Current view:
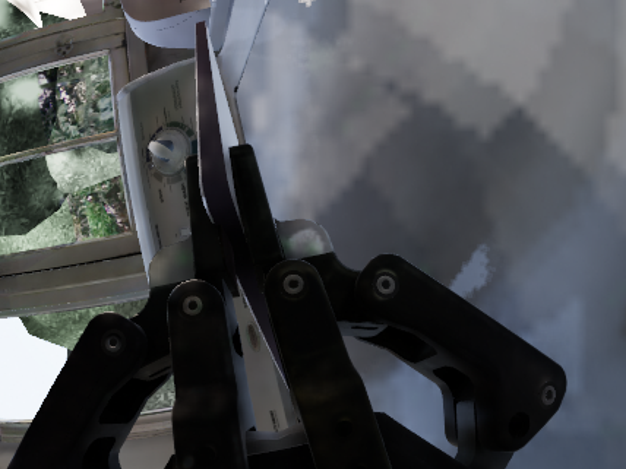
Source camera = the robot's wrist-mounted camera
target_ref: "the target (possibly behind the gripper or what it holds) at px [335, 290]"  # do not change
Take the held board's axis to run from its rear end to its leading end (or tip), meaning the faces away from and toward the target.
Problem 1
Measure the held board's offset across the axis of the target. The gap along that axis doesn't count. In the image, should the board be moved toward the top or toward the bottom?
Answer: Bottom
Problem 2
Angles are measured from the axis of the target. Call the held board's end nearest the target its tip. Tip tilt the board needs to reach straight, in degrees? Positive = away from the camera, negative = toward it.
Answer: +13°
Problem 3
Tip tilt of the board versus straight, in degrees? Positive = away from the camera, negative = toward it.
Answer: -13°
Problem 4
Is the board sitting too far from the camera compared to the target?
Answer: Yes
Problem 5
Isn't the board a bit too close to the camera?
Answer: No
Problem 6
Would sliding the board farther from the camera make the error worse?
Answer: Yes
